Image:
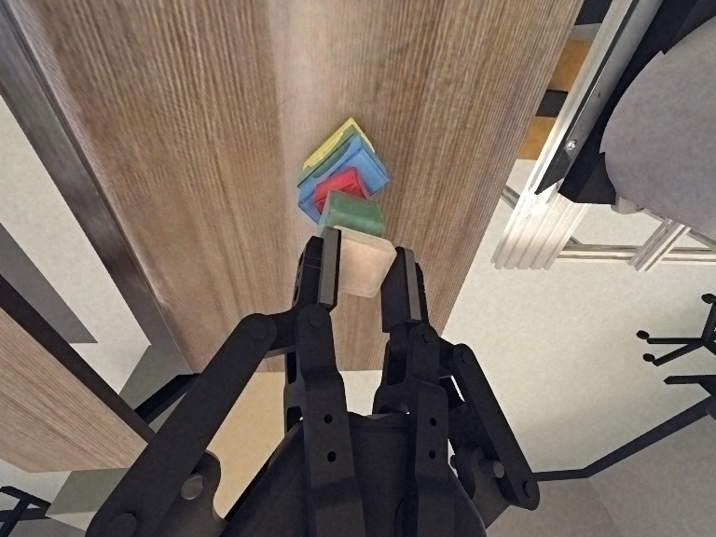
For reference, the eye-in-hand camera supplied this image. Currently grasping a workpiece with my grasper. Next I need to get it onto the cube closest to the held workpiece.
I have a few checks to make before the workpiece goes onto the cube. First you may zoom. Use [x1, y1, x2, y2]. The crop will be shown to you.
[280, 190, 420, 330]
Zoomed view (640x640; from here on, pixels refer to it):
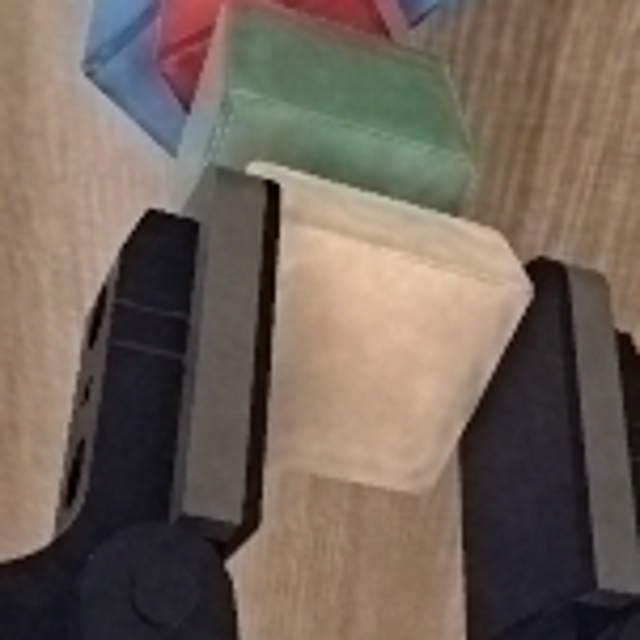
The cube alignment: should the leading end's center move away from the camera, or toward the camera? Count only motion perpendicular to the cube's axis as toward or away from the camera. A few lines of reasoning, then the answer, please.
Leading end at (331, 301), cube at (317, 237)
Gap along the axis ≈ 5.1 mm
Pushed straight on, it lands at (328, 275)
Its miss has a component of 39.6 px away from the camera
Scale that way ≈ 7.12 px/mm
Offset = 39.6 / 7.12 = 5.6 mm
Answer: toward
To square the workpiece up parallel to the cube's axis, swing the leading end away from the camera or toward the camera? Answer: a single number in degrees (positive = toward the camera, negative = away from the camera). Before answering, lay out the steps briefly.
If it were straight, the workpiece would be seen about 36° from end-on
It's seen about 32° from end-on
Its tail end leans 36 - 32 = 4° toward the camera, so its leading end points away from the camera
Answer: 4
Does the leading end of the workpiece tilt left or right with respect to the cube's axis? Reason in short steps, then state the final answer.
Leading end at (331, 301)
10 mm back along its center line: (347, 347)
If it were straight, that would be at (337, 355)
The difference has a component of 10.8 px right
At about 9.15 px/mm, that's 10.8 / 9.15 = 1.2 mm
Its tail end leans asin(1.2 / 10) = 7° that way, so its leading end points left
Answer: left
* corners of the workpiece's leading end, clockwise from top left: (246, 153), (500, 227), (403, 426), (165, 373)
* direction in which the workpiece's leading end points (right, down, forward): [-0.19, -0.54, 0.82]
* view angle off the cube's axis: 33 degrees
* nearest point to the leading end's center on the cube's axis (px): (319, 262)
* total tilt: 8 degrees
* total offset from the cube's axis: 5.6 mm
